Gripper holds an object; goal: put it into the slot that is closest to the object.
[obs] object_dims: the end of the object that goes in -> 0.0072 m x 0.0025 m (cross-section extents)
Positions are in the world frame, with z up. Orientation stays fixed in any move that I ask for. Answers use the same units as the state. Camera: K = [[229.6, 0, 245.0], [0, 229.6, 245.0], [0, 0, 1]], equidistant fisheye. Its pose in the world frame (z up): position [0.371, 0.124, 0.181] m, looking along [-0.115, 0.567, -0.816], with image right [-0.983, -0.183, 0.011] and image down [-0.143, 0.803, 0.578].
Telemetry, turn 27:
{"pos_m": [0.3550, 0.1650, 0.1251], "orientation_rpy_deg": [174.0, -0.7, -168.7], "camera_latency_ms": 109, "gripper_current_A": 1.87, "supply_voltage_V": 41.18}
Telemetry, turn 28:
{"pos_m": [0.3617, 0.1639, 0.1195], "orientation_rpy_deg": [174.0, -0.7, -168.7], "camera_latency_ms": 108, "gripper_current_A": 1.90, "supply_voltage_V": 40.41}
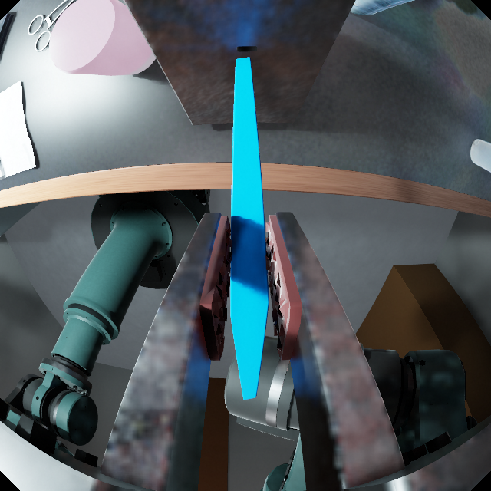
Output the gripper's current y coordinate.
0.1639
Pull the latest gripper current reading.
1.90 A
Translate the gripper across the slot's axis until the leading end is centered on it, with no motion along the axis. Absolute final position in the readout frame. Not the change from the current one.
[0.3605, 0.1622, 0.1220]
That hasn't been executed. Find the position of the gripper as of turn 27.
[0.3550, 0.1650, 0.1251]
